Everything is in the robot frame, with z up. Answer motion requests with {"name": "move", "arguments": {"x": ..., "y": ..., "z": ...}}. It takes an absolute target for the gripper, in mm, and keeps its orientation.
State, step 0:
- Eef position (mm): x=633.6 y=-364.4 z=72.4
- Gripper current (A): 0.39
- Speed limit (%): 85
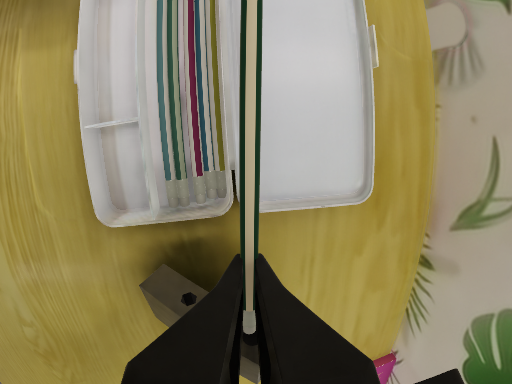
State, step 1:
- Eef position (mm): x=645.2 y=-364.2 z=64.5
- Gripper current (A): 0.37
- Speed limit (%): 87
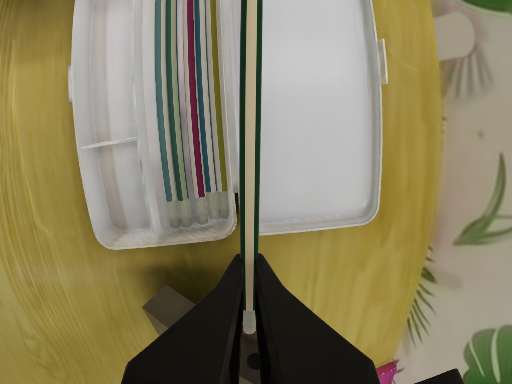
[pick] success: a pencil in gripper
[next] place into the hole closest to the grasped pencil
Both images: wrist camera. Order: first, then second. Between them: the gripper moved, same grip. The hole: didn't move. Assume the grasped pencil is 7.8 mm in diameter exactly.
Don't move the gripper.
{"name": "move", "arguments": {"x": 645.2, "y": -364.2, "z": 64.5}}

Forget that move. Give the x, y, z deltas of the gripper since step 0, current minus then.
x=11.6 y=0.2 z=-7.9
